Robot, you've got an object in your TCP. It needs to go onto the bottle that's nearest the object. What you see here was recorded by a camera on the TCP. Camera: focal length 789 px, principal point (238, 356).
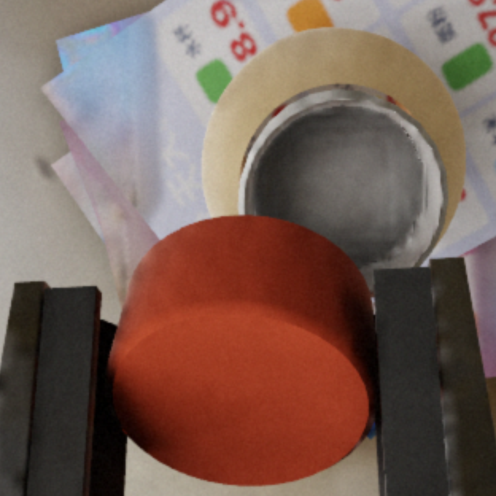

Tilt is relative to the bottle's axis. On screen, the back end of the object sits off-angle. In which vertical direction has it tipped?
Down

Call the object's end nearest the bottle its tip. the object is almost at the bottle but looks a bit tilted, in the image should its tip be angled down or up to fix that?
its tip should be angled down.

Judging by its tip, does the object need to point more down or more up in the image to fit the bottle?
down

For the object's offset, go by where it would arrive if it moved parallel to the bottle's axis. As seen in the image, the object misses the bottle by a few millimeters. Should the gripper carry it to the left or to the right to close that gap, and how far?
To the right, 15.2 mm

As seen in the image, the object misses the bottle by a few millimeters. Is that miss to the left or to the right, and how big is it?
To the left, 15.2 mm

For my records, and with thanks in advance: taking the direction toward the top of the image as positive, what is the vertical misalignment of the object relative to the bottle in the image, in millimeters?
-16.3 mm
